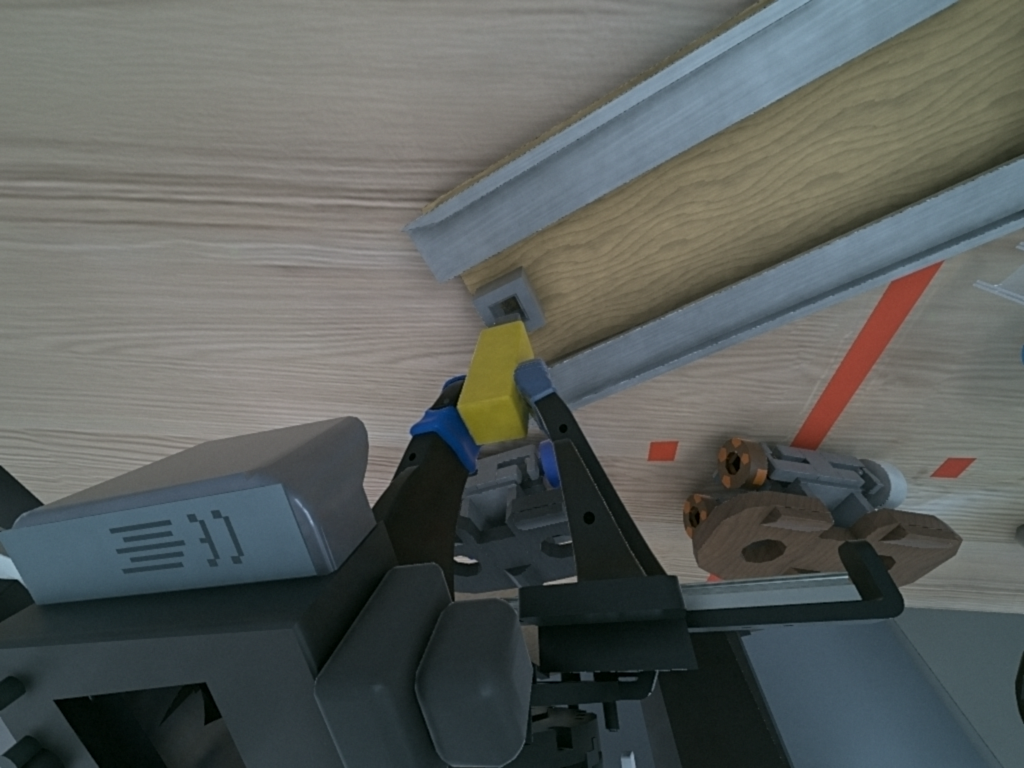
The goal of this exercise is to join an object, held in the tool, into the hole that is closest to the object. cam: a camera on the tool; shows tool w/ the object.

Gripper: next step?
Tilt the object's tail end 3.1° closer to the camera, pivoting on its leading end. Twist it 9.9° counterclockwise, as seen from its tail end. Move the object 1.9 mm left and 2.4 mm closer to the camera. Then push it straight in.

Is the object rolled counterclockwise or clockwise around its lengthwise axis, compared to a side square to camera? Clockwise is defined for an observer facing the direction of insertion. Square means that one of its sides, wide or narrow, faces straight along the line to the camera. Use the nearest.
Counterclockwise

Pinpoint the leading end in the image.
[511, 323]

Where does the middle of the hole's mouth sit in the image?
[509, 313]

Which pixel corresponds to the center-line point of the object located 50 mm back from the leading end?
[499, 384]

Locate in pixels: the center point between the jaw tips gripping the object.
[501, 373]

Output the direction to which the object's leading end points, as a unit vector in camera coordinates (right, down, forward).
[0.09, -0.60, 0.79]

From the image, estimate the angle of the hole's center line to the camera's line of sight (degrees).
23.7°

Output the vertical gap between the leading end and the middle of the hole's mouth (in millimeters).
6.5 mm

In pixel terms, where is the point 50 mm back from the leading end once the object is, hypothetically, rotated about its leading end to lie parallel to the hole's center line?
[504, 379]

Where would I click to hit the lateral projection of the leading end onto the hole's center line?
[508, 318]

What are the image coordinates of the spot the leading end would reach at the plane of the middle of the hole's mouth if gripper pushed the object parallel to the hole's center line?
[512, 318]
